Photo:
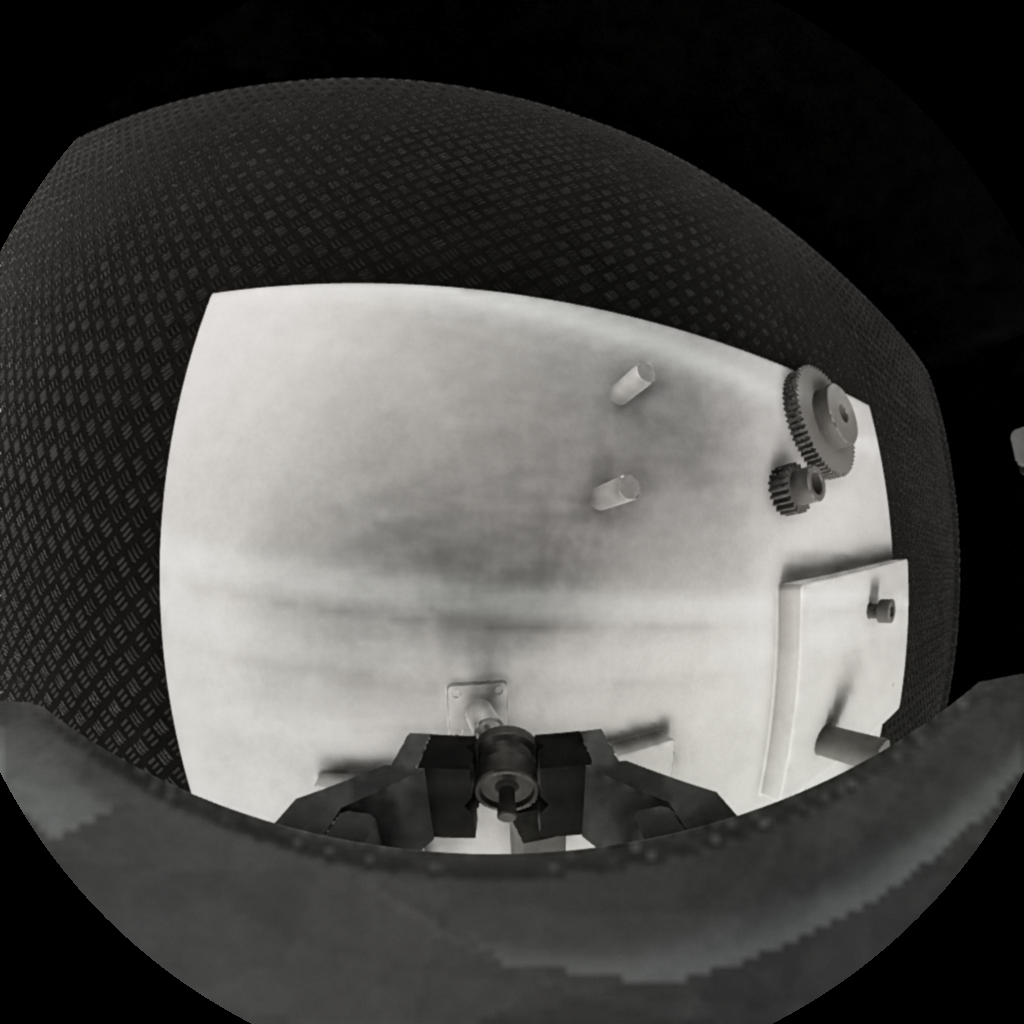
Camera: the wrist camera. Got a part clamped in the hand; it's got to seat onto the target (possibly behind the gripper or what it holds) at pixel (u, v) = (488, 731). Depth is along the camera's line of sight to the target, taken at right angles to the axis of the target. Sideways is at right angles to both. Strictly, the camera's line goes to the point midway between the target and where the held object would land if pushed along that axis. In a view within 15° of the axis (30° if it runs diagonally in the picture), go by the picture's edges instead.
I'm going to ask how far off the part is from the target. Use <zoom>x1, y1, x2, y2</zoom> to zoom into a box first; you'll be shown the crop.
<zoom>430, 660, 600, 830</zoom>
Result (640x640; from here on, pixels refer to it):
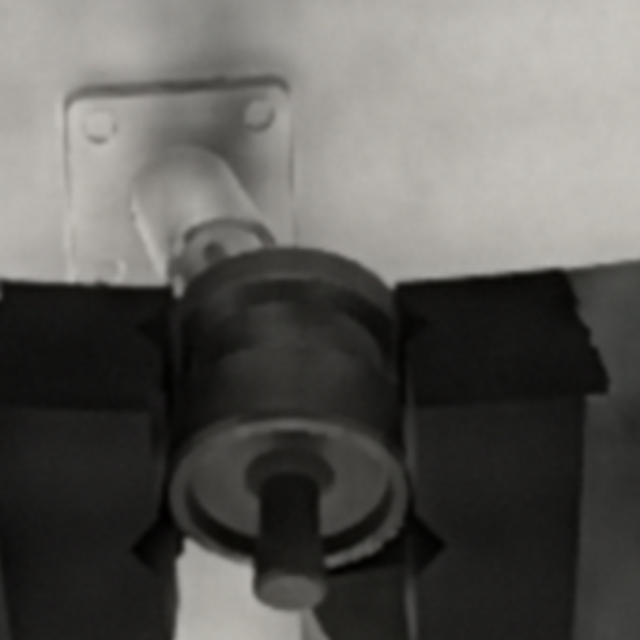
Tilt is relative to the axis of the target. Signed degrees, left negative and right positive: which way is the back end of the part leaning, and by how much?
-18°
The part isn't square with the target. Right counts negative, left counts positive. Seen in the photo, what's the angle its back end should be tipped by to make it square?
-18°
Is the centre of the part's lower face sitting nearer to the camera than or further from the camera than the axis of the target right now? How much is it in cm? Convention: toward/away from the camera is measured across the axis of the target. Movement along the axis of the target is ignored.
Further, 0.09 cm
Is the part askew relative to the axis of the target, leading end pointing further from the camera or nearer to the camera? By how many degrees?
Nearer, 8 degrees
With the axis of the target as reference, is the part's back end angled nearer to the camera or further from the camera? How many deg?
Further, 8 degrees
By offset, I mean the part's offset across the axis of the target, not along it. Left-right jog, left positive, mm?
1.7 mm
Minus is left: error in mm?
1.7 mm
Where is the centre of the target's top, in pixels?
(221, 267)
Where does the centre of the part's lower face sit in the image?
(287, 332)
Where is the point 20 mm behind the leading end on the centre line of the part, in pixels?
(289, 563)
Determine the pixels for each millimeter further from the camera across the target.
12.8
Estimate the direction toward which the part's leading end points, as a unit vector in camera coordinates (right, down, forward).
[-0.02, -0.10, 0.99]
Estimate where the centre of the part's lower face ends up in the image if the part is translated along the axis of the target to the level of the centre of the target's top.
(248, 267)
